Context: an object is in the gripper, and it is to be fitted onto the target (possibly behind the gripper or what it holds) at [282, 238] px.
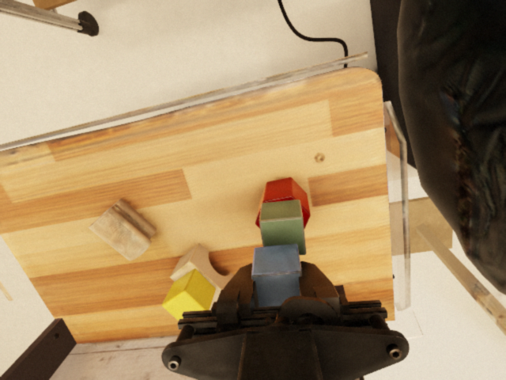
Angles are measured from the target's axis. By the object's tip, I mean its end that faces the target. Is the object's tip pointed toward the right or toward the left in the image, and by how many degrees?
Toward the left, 5.3°
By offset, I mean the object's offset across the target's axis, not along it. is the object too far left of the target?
yes
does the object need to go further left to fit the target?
no
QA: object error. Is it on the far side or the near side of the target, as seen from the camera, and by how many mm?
Far side, 17.7 mm
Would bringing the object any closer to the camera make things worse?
No
